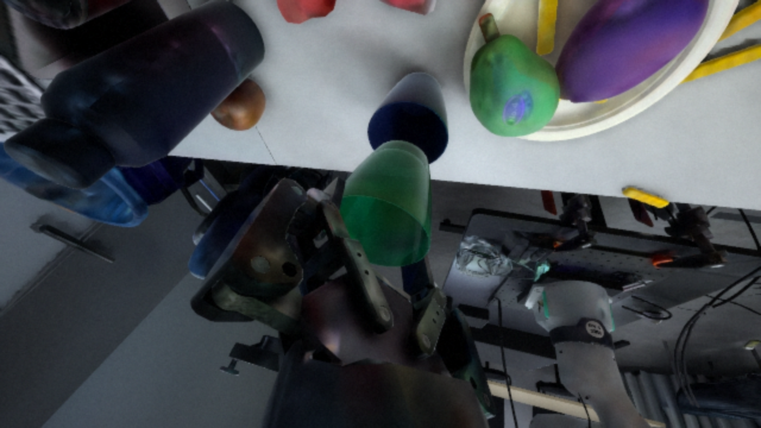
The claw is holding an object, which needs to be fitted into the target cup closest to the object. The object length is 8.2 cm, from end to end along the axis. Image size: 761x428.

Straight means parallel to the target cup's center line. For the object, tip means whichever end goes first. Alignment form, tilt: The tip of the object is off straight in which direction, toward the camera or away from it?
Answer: The tip is off straight by 4.1° away from the camera.
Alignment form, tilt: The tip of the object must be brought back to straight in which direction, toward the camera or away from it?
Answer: The tip must be brought back 4.1° toward the camera.
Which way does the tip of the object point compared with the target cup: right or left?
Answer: Right
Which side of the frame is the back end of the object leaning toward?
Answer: Left
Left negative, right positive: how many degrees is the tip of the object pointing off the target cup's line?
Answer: 2.7°
